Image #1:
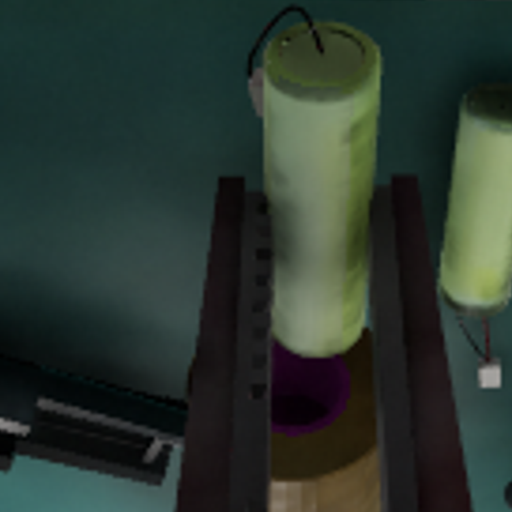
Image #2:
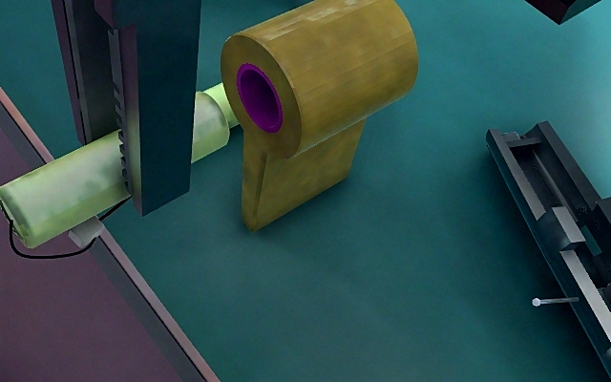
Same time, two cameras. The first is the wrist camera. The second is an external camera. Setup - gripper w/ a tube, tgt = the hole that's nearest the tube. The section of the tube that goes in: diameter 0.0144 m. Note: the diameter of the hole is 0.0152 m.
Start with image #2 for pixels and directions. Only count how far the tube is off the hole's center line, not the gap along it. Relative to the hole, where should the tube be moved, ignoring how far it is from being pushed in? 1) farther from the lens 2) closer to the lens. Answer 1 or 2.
2
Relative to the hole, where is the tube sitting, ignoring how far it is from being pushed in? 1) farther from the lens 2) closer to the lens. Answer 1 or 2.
1
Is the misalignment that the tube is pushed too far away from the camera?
Yes
